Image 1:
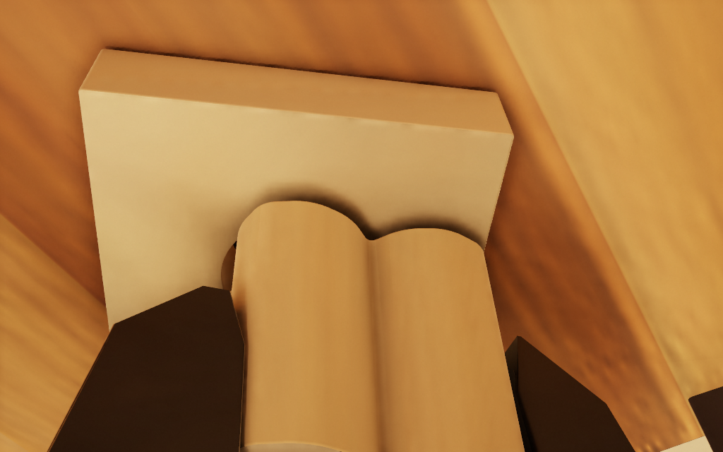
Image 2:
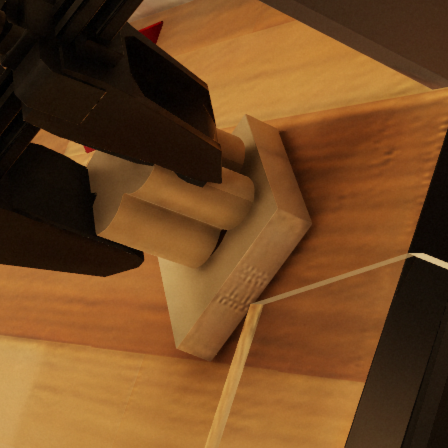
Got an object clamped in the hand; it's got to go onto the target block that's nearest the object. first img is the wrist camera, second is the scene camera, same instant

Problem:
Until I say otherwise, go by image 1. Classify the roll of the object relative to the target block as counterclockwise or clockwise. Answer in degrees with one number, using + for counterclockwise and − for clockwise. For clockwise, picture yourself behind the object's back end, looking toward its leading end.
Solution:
-11

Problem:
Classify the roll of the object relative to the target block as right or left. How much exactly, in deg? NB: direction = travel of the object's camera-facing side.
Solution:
11 degrees right

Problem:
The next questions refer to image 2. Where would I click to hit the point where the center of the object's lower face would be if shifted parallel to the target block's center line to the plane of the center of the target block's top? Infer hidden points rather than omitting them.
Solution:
[224, 206]

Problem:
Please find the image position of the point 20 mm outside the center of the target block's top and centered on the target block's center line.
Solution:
[136, 195]

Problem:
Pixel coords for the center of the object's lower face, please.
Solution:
[216, 202]

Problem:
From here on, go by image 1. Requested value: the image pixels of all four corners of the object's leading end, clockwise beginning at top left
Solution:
[250, 188], [501, 239], [417, 369], [207, 336]

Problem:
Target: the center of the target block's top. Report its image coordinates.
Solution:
[293, 280]

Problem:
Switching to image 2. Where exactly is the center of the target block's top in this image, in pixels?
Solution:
[211, 227]

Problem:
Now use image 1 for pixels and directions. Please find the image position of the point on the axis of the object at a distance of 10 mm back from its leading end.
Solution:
[347, 366]

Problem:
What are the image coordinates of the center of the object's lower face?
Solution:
[345, 291]

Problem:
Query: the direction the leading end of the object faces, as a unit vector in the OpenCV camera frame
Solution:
[-0.04, -0.71, 0.70]

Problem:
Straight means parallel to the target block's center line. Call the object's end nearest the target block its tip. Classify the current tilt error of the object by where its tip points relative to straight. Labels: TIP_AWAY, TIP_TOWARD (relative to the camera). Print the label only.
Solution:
TIP_TOWARD

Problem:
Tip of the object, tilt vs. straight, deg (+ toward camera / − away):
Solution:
8°

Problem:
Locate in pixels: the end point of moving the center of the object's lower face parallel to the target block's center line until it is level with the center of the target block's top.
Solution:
[345, 277]

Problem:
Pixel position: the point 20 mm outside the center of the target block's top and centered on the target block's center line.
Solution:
[286, 423]

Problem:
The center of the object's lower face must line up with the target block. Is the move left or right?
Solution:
left

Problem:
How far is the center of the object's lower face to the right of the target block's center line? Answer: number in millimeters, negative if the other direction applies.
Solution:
5.9

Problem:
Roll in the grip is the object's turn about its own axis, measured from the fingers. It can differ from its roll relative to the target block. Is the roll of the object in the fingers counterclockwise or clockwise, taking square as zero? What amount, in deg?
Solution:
1 degree counterclockwise

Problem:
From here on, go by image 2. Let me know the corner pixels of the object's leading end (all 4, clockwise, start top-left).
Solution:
[241, 128], [258, 204], [191, 278], [177, 201]

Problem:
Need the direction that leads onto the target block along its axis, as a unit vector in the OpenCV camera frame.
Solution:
[0.81, 0.39, 0.44]

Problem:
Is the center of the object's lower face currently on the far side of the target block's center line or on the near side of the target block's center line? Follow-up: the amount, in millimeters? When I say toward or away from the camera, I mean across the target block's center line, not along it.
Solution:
1.8 mm to the near side

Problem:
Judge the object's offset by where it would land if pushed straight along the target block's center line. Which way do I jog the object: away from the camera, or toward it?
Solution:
away

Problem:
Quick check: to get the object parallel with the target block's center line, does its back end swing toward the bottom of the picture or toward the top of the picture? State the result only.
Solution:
up

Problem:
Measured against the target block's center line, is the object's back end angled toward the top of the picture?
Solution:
no
